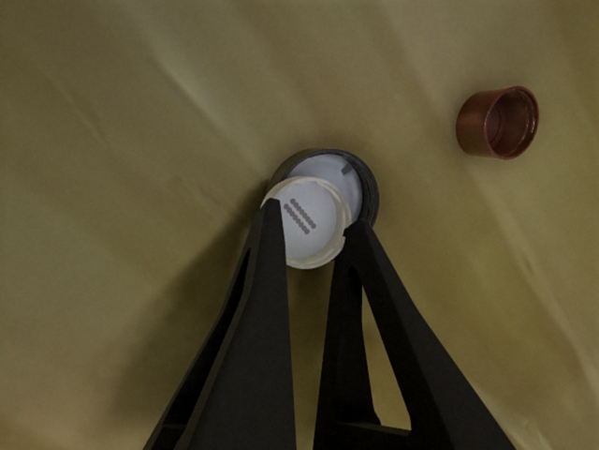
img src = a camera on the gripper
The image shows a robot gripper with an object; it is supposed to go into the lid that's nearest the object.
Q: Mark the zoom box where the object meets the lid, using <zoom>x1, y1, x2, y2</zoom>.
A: <zoom>110, 10, 440, 340</zoom>
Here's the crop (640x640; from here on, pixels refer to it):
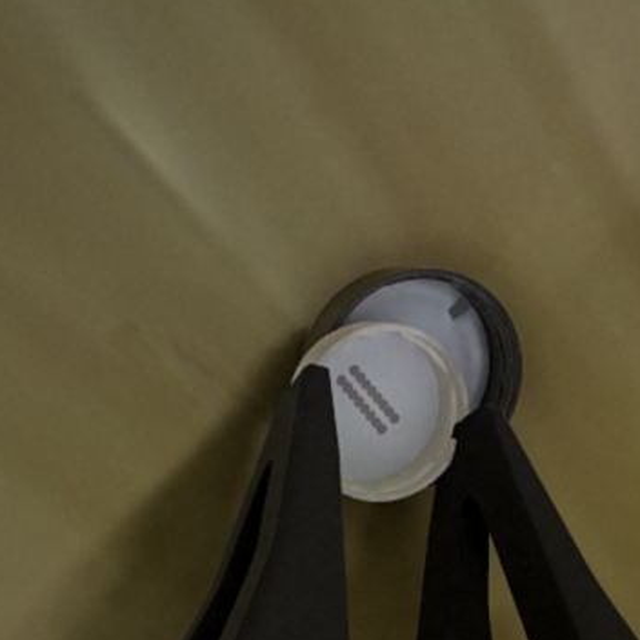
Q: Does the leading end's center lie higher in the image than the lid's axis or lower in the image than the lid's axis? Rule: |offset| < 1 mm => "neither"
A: Lower
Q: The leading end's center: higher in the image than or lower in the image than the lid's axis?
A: Lower
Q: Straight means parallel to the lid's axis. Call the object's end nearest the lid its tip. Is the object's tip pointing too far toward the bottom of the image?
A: Yes
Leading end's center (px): (367, 404)
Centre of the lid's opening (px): (424, 383)
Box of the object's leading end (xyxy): [286, 321, 442, 484]
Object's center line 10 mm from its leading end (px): (385, 413)
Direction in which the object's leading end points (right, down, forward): [-0.32, -0.18, 0.93]
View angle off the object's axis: 21°
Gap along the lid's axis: 4 mm
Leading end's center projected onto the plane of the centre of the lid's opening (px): (361, 400)
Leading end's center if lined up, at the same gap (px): (431, 387)
